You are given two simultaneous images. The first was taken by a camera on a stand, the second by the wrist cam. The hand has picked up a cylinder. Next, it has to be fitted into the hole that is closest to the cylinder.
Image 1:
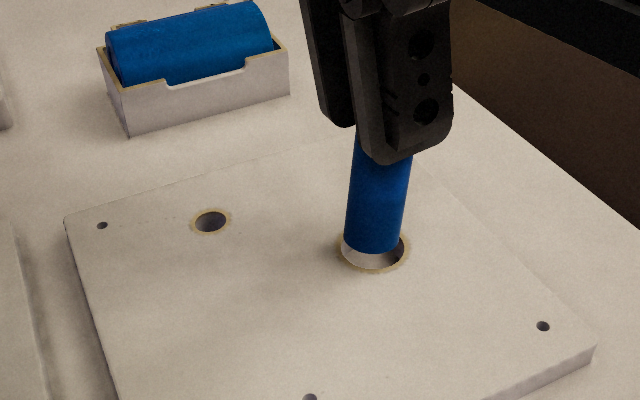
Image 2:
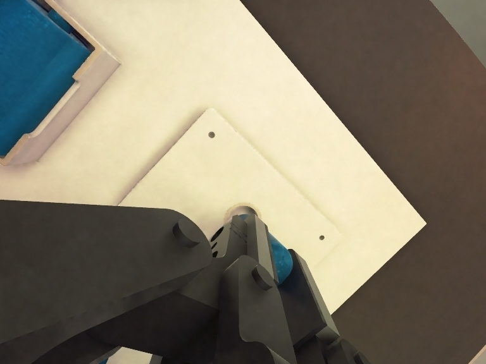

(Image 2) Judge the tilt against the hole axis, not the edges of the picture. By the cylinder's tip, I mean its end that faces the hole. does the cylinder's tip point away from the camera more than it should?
yes
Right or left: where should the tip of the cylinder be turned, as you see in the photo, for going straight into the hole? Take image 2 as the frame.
right
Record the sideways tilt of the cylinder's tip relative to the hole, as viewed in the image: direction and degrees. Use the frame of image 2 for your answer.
Left, 5.4°
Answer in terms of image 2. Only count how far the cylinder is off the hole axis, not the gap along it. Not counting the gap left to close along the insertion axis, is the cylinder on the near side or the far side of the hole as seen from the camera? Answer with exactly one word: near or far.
far
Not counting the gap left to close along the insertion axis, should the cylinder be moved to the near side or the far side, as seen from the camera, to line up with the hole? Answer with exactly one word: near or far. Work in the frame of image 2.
near
